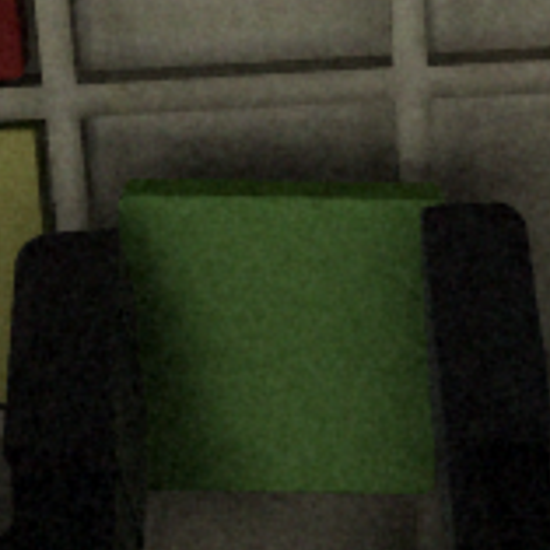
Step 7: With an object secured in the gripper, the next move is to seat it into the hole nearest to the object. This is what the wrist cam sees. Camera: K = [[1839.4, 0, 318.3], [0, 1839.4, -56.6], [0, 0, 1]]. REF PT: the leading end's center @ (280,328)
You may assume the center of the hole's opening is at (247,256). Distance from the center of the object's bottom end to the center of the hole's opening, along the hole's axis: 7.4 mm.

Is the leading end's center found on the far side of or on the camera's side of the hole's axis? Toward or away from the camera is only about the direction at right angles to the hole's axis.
far side
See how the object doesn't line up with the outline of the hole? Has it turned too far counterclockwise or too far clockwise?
clockwise
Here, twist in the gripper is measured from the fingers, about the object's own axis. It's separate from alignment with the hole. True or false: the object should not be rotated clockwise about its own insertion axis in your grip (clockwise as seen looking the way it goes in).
True
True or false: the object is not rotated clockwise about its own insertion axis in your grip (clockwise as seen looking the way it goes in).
False
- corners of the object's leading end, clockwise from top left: (122,177), (443,183), (431,472), (123,467)
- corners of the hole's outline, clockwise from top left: (77,116), (397,99), (411,390), (104,406)
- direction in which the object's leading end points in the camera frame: [-0.01, -0.24, 0.97]
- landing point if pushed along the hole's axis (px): (282,289)
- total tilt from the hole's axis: 1°
